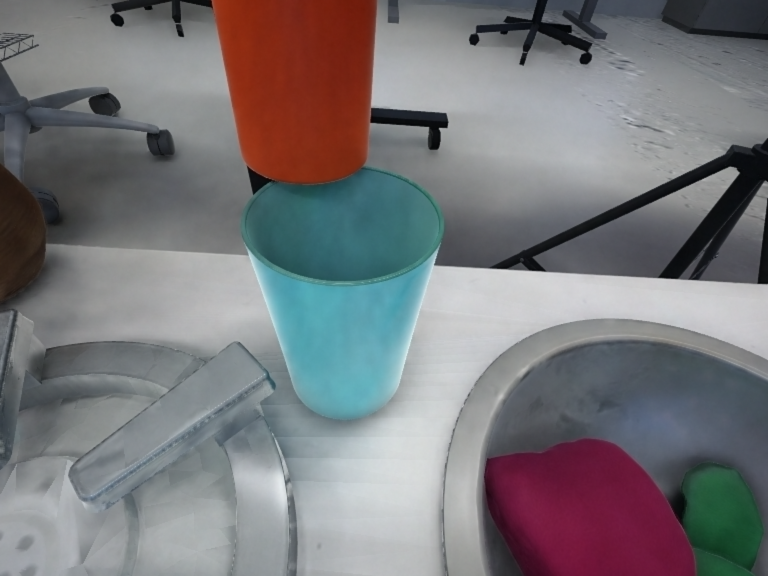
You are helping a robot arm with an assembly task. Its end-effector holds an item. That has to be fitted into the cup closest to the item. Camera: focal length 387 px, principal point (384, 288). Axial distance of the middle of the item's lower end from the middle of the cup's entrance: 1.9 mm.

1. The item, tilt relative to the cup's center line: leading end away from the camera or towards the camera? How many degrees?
Towards, 1°
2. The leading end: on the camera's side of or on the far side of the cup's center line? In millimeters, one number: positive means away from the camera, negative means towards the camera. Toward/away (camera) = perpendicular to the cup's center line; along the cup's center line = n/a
25
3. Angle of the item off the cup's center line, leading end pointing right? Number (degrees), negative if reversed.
-1
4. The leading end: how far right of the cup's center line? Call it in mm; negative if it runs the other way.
-9
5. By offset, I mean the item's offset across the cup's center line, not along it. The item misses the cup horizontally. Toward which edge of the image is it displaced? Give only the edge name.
left
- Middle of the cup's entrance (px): (344, 213)
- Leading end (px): (306, 154)
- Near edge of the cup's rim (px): (352, 280)
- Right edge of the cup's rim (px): (437, 210)
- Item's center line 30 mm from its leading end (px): (298, 25)
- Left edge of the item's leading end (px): (242, 153)
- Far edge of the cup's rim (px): (339, 166)
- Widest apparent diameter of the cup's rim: 194 px
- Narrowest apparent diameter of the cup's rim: 114 px
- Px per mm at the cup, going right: 4.2
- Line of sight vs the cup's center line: 55°
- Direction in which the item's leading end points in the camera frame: [-0.08, 0.70, 0.70]
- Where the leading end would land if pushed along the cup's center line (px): (307, 161)
